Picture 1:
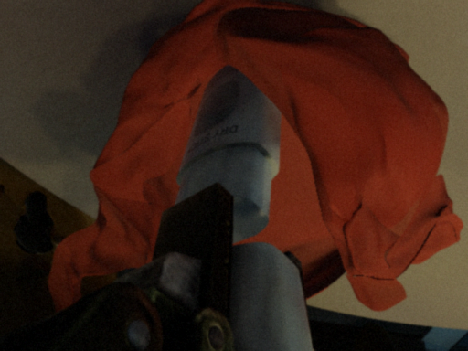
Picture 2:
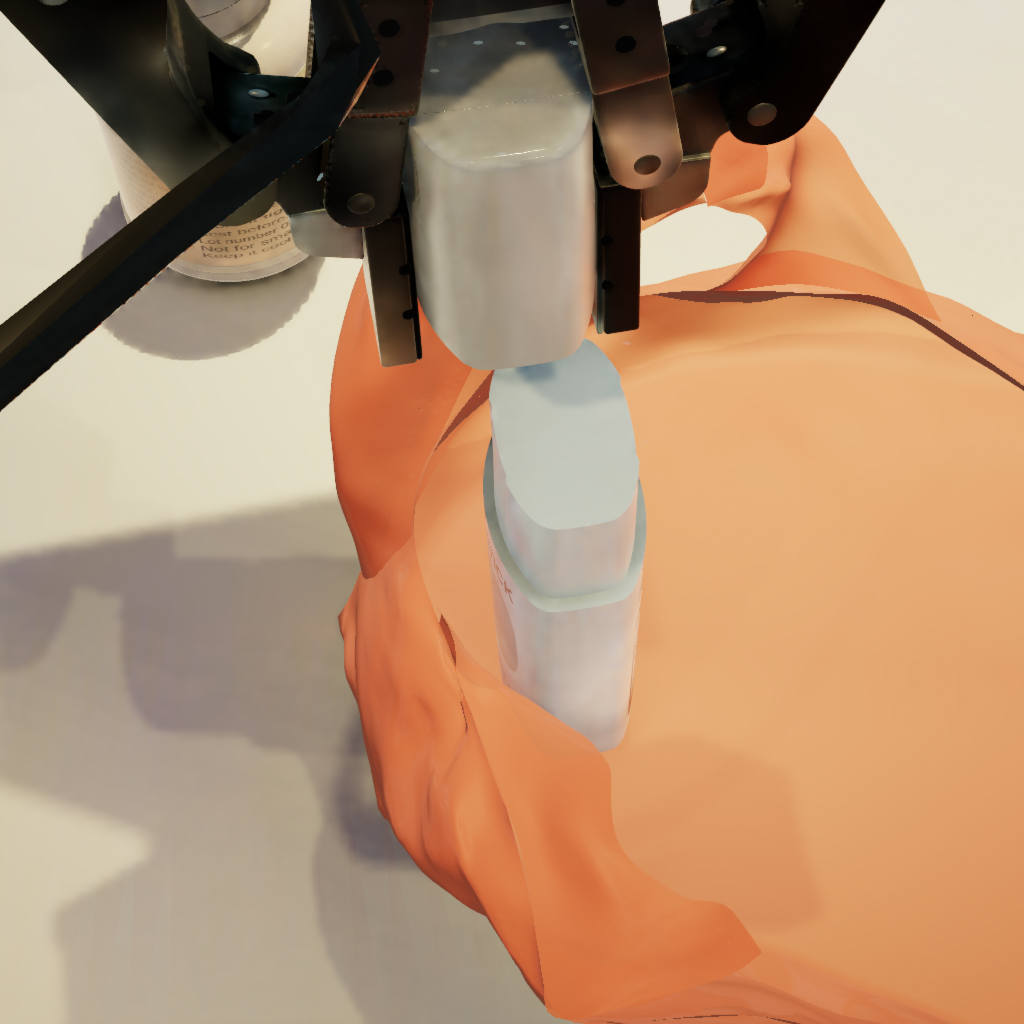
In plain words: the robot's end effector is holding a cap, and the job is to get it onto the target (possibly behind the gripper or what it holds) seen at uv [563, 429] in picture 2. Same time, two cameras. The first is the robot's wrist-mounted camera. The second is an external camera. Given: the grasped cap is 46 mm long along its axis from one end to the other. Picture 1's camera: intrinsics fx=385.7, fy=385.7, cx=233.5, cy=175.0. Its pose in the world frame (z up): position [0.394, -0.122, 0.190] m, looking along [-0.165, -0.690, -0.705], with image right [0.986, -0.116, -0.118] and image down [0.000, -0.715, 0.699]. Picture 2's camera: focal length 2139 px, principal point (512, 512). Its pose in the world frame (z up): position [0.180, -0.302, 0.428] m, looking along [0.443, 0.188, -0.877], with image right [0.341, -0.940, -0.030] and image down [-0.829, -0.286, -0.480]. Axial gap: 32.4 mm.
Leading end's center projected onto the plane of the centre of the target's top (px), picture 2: (508, 372)
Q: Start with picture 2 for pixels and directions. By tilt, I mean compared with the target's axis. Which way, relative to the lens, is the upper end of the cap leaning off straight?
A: Away from the lens
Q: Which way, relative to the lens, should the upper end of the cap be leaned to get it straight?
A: Toward the lens
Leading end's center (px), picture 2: (502, 267)
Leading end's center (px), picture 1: (219, 286)
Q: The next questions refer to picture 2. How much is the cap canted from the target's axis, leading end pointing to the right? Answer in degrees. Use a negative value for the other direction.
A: 0
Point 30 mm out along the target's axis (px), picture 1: (201, 300)
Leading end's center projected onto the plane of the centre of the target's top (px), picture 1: (233, 202)
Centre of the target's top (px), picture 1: (216, 225)
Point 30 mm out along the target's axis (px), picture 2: (561, 336)
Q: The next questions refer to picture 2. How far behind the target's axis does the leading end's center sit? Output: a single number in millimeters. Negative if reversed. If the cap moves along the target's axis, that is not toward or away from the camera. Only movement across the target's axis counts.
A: 12.4
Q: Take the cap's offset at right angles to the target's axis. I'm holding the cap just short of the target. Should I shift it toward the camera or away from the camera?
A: I should shift it toward the camera.
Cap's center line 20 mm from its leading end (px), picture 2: (496, 179)
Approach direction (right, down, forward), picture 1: [0.12, -0.70, 0.71]
